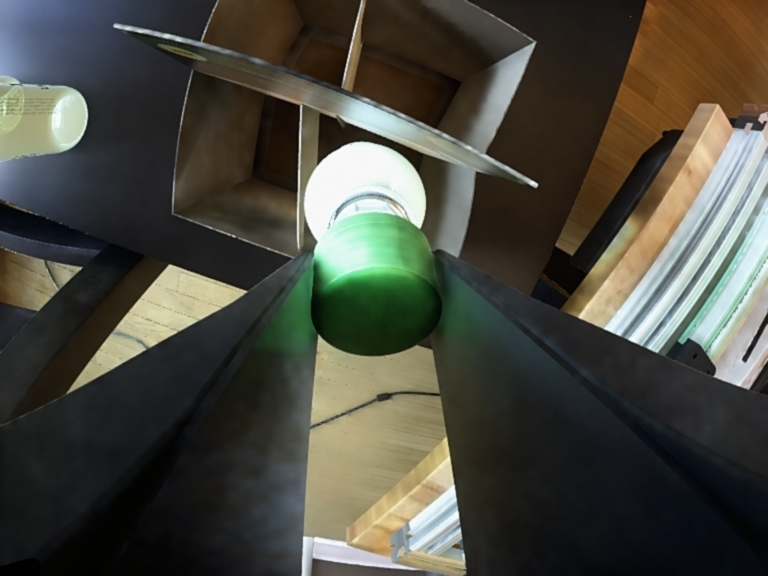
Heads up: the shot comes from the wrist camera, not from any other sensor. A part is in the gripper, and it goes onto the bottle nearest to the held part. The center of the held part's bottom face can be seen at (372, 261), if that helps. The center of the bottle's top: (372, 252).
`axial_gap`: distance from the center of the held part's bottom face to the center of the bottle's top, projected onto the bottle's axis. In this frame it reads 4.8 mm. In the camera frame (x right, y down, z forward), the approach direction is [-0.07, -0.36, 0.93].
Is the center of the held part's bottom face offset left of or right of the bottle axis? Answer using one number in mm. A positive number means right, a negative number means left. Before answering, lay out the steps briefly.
Leading end at (372, 261), bottle at (372, 252)
Gap along the axis ≈ 4.8 mm
Pushed straight on, it lands at (371, 255)
Its miss has a component of 1.4 px left
Scale that way ≈ 4.41 px/mm
Offset = 1.4 / 4.41 = 0.3 mm
Answer: -0.3

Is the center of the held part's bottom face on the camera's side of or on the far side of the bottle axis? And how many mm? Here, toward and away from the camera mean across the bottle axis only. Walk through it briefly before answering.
Leading end at (372, 261), bottle at (372, 252)
Gap along the axis ≈ 4.8 mm
Pushed straight on, it lands at (371, 255)
Its miss has a component of 3.0 px away from the camera
Scale that way ≈ 4.22 px/mm
Offset = 3.0 / 4.22 = 0.7 mm
Answer: Far side, 0.7 mm

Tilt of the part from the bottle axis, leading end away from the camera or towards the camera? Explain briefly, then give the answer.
Leading end at (372, 261)
10 mm back along its center line: (375, 294)
If it were straight, that would be at (374, 277)
The difference has a component of 17.6 px away from the camera
At about 4.79 px/mm, that's 17.6 / 4.79 = 3.7 mm
Its back end leans asin(3.7 / 10) = 22° that way, so its leading end points towards the camera
Answer: Towards

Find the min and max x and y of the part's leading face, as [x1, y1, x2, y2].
[313, 211, 431, 303]

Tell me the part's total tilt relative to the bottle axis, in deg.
22 degrees
